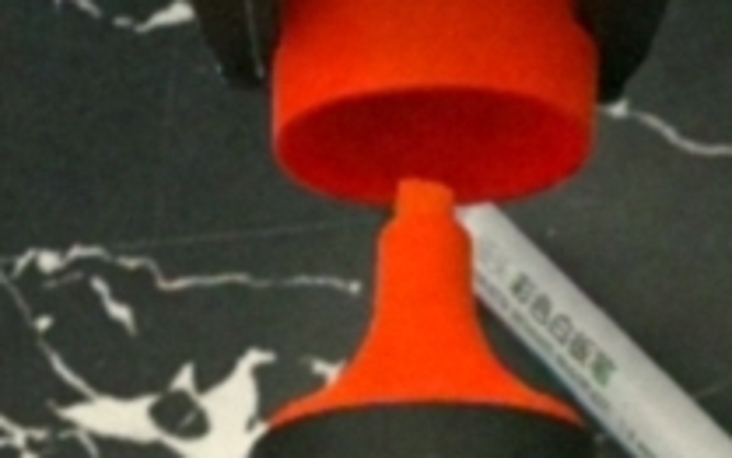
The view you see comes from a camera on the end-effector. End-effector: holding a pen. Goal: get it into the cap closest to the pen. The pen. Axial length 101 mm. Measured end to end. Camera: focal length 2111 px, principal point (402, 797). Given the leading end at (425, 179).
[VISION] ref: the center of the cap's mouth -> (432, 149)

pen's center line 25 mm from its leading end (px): (423, 435)
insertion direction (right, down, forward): [0.03, -0.95, 0.33]
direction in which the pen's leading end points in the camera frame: [0.01, -0.92, 0.39]
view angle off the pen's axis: 50.5 degrees
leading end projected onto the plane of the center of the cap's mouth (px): (426, 150)
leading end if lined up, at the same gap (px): (432, 178)

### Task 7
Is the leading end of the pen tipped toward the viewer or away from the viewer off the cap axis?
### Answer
away

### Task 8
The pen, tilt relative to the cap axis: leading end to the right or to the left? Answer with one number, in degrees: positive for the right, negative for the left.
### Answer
-1.0
